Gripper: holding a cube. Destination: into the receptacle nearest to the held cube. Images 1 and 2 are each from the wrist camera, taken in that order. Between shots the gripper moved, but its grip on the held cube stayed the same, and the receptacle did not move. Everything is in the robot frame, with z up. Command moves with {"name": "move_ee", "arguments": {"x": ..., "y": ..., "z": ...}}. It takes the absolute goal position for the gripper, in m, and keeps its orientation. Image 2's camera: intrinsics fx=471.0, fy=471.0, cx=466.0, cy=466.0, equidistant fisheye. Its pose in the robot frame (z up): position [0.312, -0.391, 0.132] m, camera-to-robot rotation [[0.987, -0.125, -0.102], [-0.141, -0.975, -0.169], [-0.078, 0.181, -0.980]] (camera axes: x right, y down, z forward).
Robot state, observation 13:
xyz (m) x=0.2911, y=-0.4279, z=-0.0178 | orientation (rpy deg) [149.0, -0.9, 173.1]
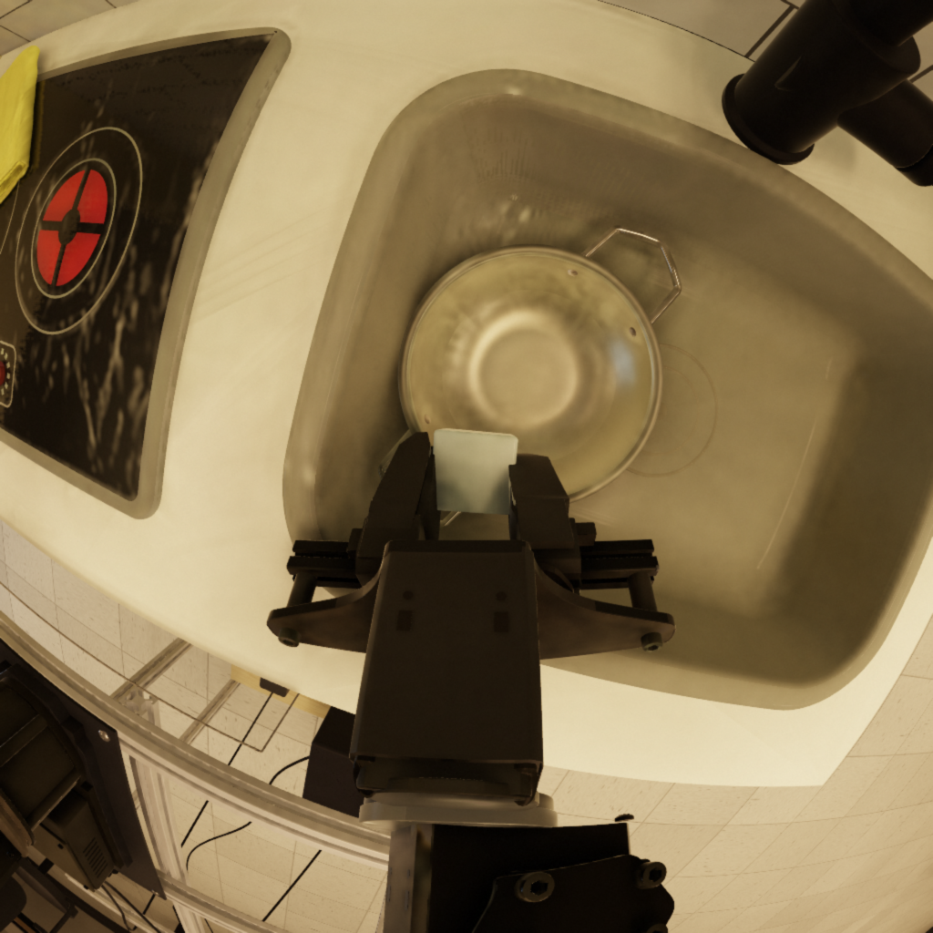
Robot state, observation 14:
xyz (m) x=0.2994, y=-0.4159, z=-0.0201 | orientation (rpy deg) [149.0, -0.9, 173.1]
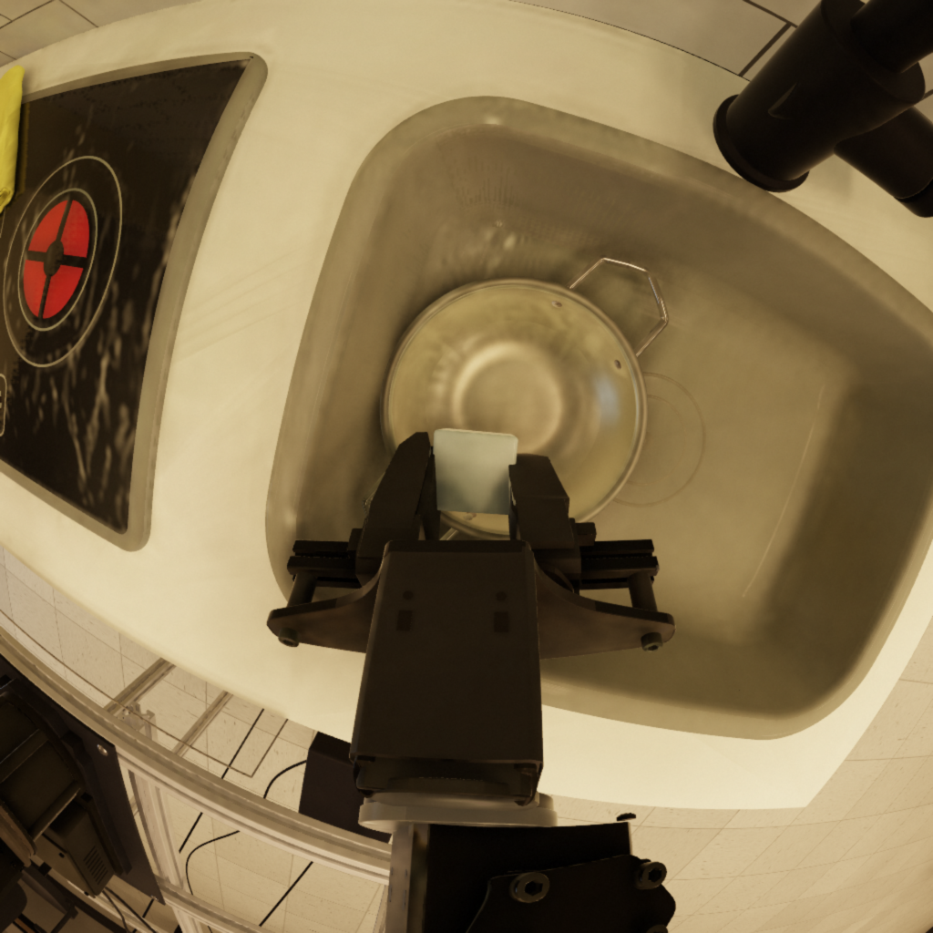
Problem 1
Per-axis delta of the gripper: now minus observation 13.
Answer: x=0.0083, y=0.0120, z=-0.0023
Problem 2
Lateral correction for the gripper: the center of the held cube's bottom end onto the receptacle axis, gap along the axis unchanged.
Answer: {"name": "move_ee", "arguments": {"x": 0.3145, "y": -0.4001, "z": -0.0201}}
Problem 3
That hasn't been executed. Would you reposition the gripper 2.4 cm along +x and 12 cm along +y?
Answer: {"name": "move_ee", "arguments": {"x": 0.3234, "y": -0.2959, "z": -0.0201}}
